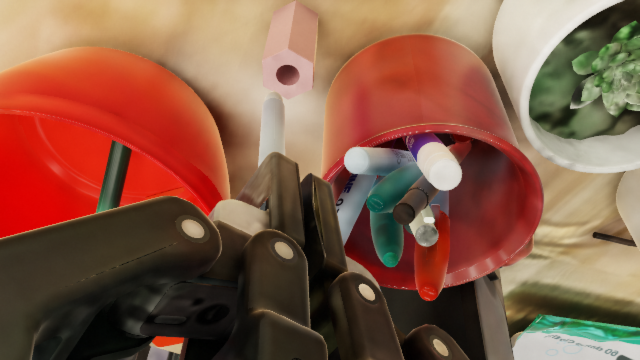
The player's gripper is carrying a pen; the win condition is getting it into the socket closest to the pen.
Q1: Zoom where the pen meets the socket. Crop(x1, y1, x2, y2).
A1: crop(230, 40, 340, 150)
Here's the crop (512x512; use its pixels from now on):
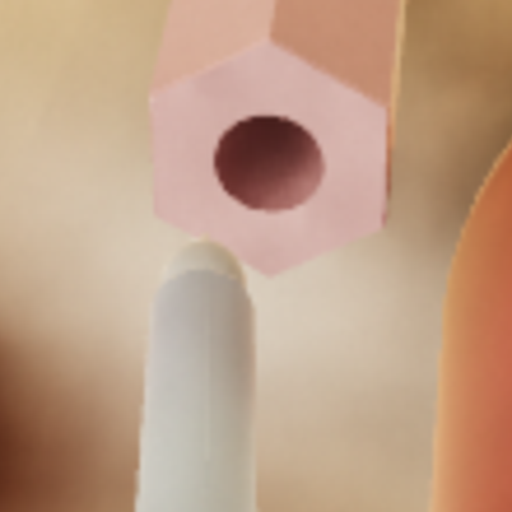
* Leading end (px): (204, 237)
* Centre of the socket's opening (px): (269, 164)
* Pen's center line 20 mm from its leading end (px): (201, 352)
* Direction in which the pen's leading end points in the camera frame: [-0.06, -0.57, 0.82]
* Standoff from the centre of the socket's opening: 9.1 mm
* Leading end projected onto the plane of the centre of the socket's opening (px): (215, 179)
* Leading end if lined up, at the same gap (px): (260, 221)

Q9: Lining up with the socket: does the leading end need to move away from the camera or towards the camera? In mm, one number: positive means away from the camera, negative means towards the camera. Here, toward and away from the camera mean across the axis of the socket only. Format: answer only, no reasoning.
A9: -2.4

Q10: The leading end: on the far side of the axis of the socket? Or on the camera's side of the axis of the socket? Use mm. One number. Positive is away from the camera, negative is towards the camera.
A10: 2.4

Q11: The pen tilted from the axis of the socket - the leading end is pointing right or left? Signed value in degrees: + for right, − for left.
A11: -4

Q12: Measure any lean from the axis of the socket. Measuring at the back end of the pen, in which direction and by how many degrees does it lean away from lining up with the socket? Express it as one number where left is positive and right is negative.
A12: -4°

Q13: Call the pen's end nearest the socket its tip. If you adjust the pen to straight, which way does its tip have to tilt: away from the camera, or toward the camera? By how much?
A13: Toward the camera, 7 degrees

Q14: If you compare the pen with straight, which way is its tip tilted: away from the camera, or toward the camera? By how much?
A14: Away from the camera, 7 degrees
